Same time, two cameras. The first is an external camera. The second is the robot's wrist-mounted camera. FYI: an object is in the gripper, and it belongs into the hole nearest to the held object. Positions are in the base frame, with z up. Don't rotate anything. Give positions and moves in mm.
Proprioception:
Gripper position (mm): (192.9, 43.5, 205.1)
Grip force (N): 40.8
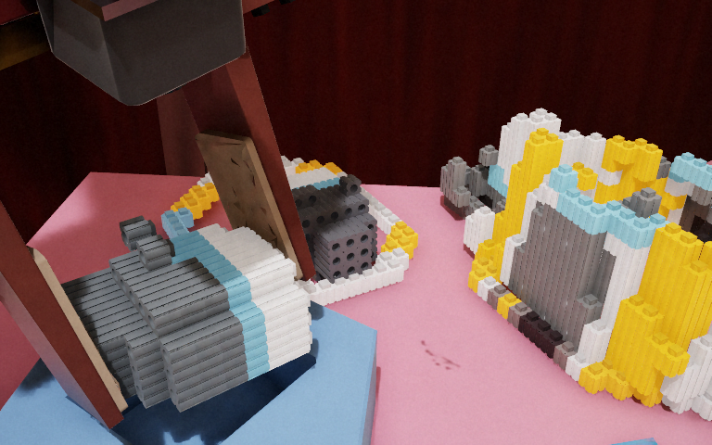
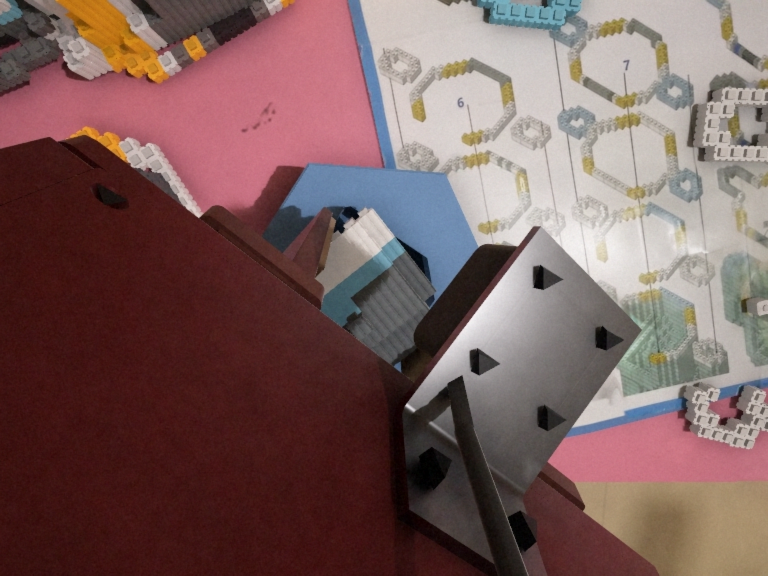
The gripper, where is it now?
(192.9, 43.5, 205.1)
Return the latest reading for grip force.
40.8 N
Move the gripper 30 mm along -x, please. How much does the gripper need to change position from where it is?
(-30.0, 0.0, 0.0)
